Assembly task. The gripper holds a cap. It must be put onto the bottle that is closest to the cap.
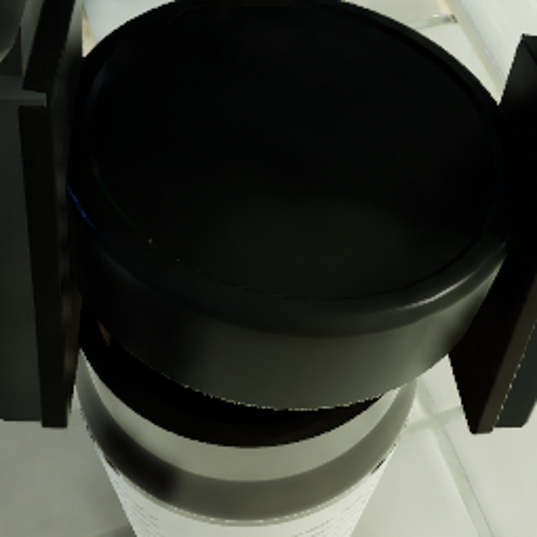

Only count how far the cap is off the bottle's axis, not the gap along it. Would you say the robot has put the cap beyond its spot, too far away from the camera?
Yes
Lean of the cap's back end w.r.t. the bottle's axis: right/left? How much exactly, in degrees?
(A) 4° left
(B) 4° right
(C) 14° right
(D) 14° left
B
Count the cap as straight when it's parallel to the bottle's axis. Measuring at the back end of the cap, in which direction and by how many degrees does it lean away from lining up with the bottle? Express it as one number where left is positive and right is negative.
-4°
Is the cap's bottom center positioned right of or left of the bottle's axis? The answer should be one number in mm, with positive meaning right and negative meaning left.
3.0
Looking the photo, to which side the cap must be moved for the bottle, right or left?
Left
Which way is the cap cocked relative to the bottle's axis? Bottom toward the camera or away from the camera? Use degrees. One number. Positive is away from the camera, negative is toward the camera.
-9
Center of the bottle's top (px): [253, 273]
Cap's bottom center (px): [284, 224]
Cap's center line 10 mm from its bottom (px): [297, 158]
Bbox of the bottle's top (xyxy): [66, 128, 429, 447]
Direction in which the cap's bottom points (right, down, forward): [-0.20, 0.60, 0.77]
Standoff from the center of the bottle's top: 6.5 mm
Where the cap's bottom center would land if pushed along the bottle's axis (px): [281, 254]
